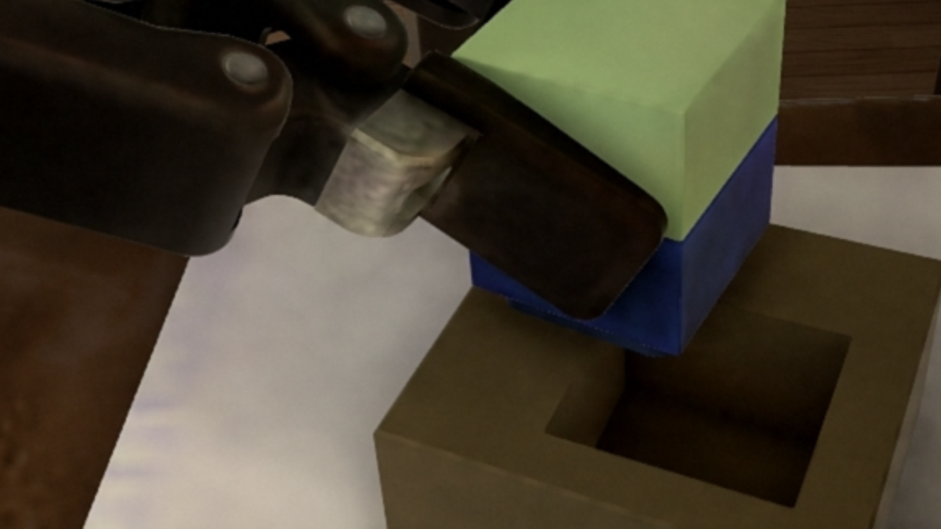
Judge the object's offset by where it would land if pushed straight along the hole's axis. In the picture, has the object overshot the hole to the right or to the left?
It has overshot to the left.
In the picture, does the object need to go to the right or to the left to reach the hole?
It needs to go to the right.
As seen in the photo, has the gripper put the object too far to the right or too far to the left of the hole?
It has put it too far to the left.
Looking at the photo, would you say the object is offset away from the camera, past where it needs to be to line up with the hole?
Yes
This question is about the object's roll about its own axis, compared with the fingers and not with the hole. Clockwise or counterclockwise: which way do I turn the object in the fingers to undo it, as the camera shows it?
counterclockwise
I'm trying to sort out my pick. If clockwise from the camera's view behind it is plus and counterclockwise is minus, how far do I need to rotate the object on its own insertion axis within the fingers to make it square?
-6.8°
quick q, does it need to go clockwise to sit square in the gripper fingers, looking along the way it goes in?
no
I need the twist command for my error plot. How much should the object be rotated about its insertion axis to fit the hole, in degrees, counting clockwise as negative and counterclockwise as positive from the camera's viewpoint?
6.6°
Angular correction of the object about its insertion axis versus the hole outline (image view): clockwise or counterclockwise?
counterclockwise
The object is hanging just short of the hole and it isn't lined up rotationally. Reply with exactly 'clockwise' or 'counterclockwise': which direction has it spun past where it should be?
clockwise
